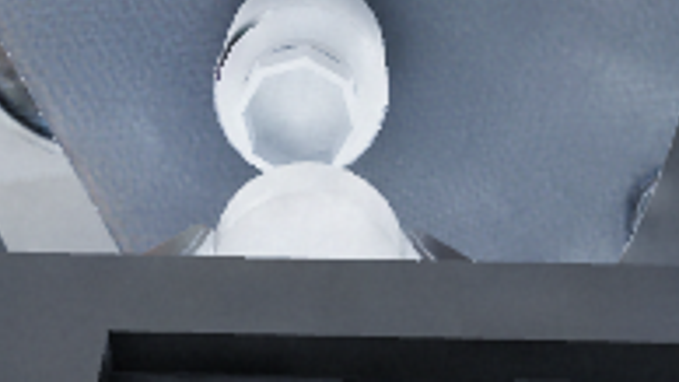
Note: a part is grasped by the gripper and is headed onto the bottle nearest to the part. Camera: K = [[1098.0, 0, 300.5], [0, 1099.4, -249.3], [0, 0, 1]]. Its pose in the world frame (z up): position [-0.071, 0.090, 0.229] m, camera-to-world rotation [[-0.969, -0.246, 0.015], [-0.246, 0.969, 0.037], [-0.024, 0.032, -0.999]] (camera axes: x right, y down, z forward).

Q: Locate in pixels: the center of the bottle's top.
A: (297, 121)
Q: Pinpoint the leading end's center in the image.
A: (308, 256)
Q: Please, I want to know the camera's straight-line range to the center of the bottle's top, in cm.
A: 19.7 cm
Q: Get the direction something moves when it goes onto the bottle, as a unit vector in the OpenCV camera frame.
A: [0.02, -0.03, 1.00]
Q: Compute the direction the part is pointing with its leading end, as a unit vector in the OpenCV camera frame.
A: [0.02, 0.01, 1.00]
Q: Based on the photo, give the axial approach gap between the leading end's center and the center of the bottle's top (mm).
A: 33
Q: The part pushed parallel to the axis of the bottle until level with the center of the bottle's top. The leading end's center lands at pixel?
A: (312, 161)
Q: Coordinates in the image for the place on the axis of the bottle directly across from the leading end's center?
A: (291, 207)
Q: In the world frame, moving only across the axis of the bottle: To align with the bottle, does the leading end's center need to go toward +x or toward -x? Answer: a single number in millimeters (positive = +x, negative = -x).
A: 4
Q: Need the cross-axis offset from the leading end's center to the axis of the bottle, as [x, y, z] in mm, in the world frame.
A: [4.0, -6.0, 0.0]
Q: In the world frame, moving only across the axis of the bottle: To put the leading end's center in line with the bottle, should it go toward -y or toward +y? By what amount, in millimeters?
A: 6 mm -y
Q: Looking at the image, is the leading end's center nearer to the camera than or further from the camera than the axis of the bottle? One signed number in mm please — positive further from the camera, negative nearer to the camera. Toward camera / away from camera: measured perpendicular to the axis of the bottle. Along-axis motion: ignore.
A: 7
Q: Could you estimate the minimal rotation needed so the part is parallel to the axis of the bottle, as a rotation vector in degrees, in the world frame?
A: [-2, 0, 0]
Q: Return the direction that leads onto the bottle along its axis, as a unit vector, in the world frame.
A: [0.00, 0.00, -1.00]
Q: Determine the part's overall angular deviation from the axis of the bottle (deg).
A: 2
